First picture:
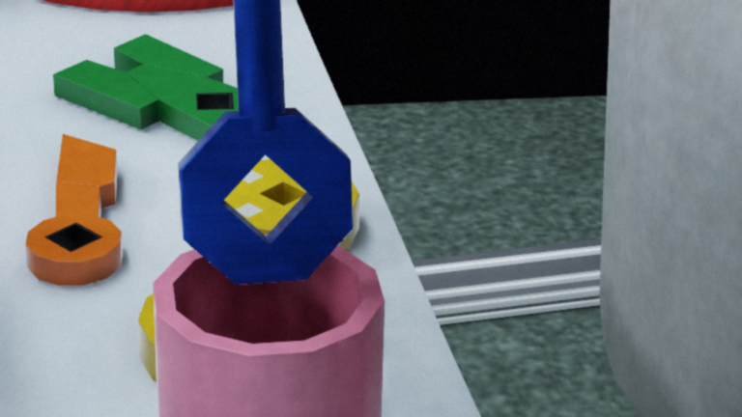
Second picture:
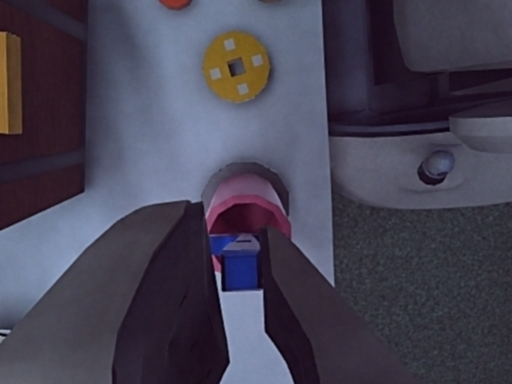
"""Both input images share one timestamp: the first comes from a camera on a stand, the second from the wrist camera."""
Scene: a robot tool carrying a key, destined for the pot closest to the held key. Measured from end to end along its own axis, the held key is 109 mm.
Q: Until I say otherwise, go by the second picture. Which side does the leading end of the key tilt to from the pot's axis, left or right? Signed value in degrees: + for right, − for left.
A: 1

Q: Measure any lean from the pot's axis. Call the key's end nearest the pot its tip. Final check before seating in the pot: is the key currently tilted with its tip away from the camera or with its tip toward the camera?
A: It is tilted with its tip 17° away from the camera.

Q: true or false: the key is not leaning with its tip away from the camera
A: false

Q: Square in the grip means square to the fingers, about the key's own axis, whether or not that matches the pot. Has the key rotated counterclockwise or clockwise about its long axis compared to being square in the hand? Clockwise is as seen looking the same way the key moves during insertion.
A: Clockwise
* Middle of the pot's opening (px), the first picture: (268, 291)
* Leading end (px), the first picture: (269, 278)
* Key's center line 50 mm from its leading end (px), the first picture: (258, 32)
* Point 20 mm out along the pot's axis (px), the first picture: (268, 205)
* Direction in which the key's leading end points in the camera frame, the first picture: [0.03, 0.98, 0.22]
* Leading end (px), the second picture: (247, 240)
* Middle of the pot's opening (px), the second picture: (246, 238)
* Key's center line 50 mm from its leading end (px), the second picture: (245, 248)
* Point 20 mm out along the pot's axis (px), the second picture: (247, 254)
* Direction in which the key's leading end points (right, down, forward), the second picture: [-0.02, 0.09, 1.00]
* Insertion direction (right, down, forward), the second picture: [-0.04, -0.21, 0.98]
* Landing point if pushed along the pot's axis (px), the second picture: (246, 238)
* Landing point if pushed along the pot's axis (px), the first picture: (269, 291)
